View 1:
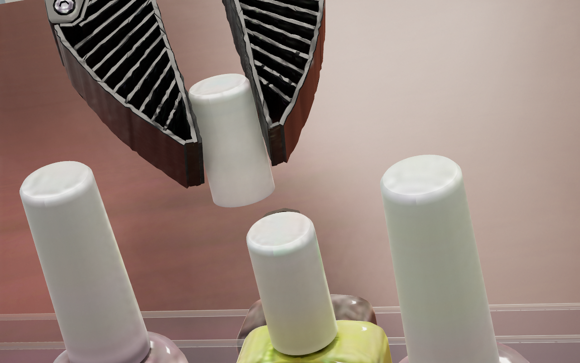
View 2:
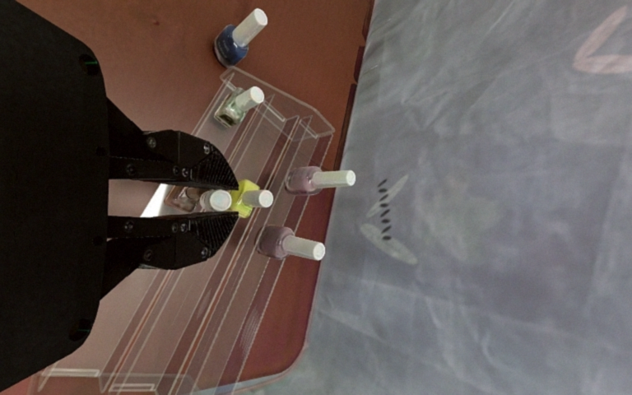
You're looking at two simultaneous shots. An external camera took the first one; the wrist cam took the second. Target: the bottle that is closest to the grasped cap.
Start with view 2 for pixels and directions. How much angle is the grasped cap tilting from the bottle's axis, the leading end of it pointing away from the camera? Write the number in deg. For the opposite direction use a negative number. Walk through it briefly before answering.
Leading end at (210, 200)
30 mm back along its center line: (220, 200)
If it were straight, that would be at (226, 201)
The difference has a component of 5.6 px toward the camera
At about 1.38 px/mm, that's 5.6 / 1.38 = 4.1 mm
Its back end leans asin(4.1 / 30) = 8° that way, so its leading end points away from the camera
Answer: 8
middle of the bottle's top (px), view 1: (279, 220)
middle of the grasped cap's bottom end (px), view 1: (244, 193)
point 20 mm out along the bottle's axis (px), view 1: (264, 155)
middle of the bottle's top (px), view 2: (204, 191)
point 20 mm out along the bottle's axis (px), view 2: (213, 191)
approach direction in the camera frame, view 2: [-0.69, 0.00, 0.72]
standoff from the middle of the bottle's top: 11.5 mm
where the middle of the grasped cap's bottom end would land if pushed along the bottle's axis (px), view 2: (205, 200)
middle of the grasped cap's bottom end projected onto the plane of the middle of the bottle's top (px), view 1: (253, 230)
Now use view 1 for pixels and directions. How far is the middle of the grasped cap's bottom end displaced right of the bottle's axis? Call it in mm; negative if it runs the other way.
-7.3
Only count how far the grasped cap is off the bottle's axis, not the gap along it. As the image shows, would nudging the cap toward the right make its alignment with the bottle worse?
No
